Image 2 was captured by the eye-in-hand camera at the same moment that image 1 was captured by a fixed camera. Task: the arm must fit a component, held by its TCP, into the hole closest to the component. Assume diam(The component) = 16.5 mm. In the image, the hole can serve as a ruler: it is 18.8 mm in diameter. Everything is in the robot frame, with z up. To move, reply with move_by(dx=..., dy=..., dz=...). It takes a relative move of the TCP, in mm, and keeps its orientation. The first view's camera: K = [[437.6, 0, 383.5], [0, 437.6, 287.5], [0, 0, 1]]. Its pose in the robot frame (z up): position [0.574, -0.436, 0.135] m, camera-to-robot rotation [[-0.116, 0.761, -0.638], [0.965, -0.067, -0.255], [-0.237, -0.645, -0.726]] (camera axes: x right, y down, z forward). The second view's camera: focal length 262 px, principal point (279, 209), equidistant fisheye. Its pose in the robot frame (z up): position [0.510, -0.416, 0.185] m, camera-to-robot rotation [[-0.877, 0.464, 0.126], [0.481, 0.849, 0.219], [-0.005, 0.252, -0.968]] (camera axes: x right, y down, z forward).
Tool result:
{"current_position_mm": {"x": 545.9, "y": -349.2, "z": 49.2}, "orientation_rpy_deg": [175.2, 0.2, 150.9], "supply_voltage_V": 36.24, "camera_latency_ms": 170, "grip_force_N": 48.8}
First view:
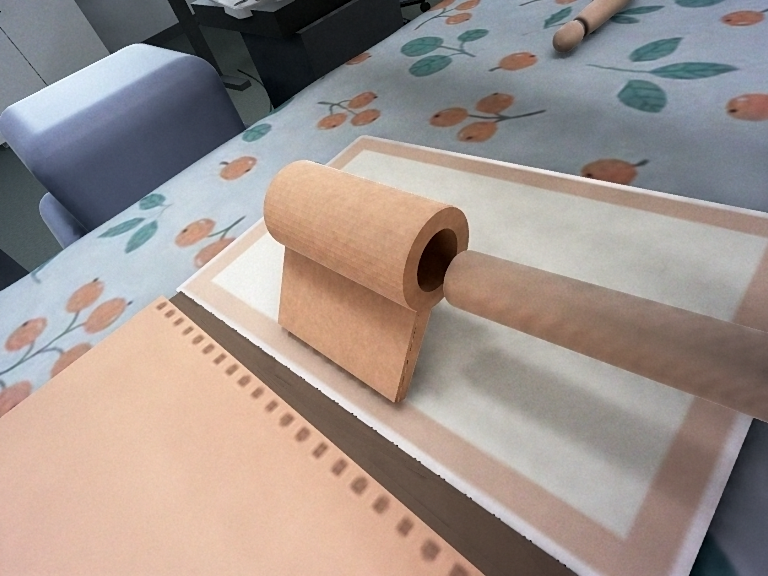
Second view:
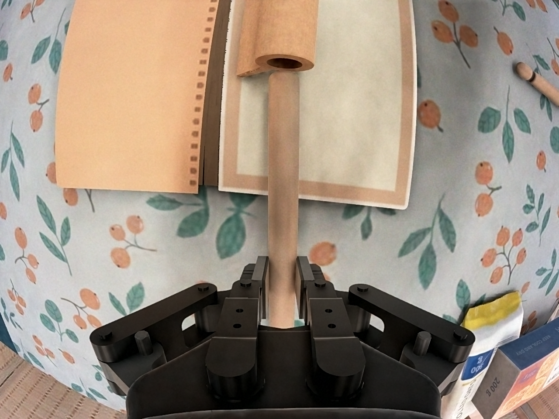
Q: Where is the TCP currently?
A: {"x": 545.9, "y": -349.2, "z": 49.2}

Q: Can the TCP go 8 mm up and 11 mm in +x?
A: move_by(dx=11.0, dy=0.0, dz=8.0)
